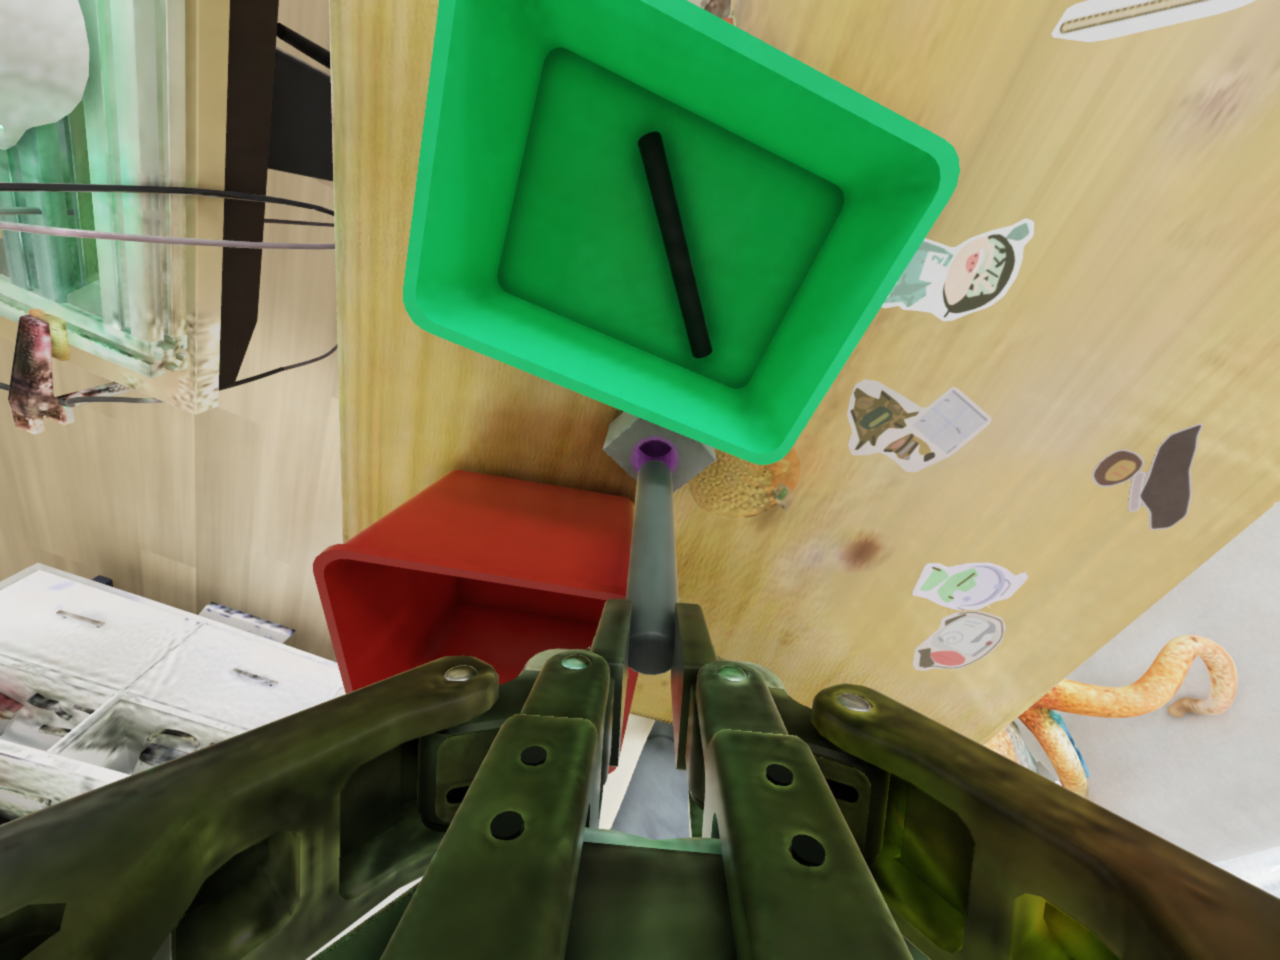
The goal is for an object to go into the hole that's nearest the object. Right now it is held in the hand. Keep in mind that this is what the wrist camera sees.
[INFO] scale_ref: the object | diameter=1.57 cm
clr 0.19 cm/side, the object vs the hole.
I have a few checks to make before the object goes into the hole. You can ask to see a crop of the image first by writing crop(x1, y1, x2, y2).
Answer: crop(560, 400, 720, 560)
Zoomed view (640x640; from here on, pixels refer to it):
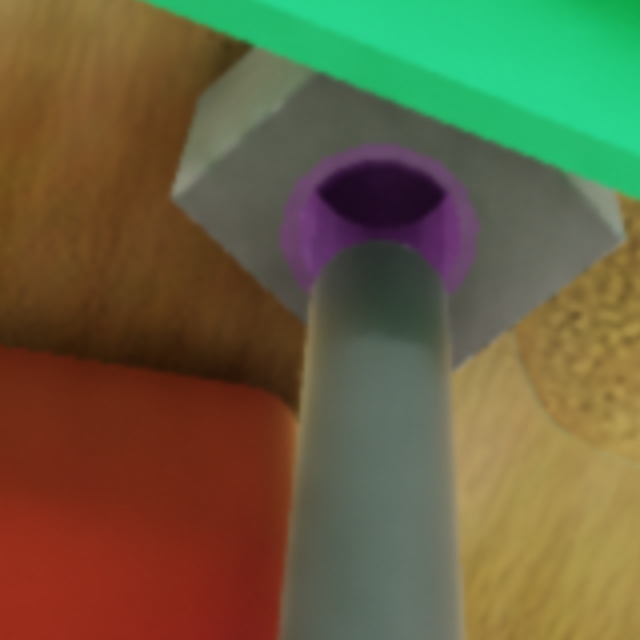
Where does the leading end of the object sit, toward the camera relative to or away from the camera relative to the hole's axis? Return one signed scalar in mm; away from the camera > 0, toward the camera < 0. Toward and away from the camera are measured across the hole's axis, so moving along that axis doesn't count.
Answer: +3.8
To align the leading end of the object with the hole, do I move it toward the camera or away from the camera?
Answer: Toward
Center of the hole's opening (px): (379, 235)
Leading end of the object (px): (379, 295)
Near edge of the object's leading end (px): (381, 234)
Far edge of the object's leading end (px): (376, 355)
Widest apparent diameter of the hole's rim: 165 px
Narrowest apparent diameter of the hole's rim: 146 px
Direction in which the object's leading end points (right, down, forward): [0.04, -0.46, 0.89]
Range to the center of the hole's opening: 21.5 cm
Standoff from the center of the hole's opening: 8.2 mm
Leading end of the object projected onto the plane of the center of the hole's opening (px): (380, 264)
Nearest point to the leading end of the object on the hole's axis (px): (378, 266)
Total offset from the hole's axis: 3.8 mm
